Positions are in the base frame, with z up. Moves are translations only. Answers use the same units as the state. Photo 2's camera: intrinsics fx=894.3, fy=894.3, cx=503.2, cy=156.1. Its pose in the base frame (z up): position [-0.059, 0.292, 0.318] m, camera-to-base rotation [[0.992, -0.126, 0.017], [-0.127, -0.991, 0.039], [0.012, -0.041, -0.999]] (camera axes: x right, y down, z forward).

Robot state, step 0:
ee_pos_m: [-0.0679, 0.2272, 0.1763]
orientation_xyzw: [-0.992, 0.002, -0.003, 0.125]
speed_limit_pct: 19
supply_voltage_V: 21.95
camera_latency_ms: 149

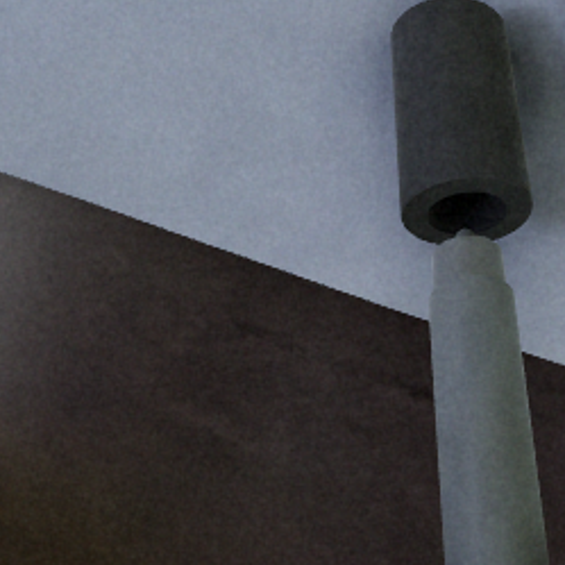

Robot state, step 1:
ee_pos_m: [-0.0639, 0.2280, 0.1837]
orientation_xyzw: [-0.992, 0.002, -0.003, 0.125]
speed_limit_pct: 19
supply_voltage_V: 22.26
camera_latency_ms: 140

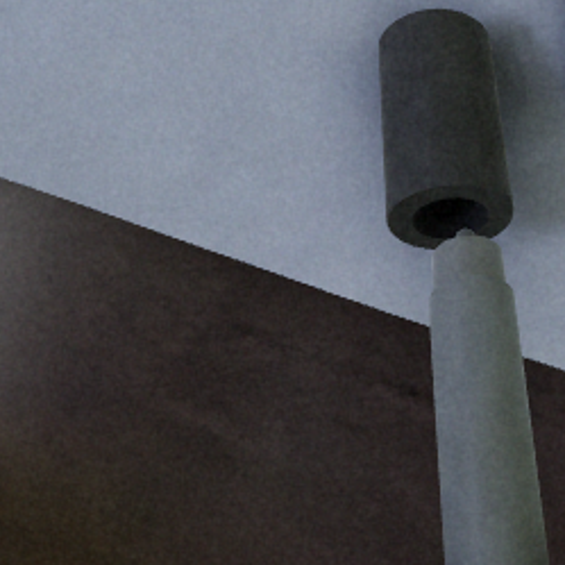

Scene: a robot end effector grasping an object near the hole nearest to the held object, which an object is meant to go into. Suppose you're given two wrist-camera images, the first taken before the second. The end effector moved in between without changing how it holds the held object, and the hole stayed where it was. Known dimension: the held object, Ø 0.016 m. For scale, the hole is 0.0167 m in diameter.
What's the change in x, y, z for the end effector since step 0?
[0.0040, 0.0008, 0.0074]
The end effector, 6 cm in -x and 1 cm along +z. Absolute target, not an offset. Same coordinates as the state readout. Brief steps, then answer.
Now at [-0.0639, 0.2280, 0.1837]
Move by [-0.0600, 0.0000, 0.0100]
x: -0.0639 - 0.0600 = -0.1239
y: 0.2280 + 0.0000 = 0.2280
z: 0.1837 + 0.0100 = 0.1937
Final answer: [-0.1239, 0.2280, 0.1937]
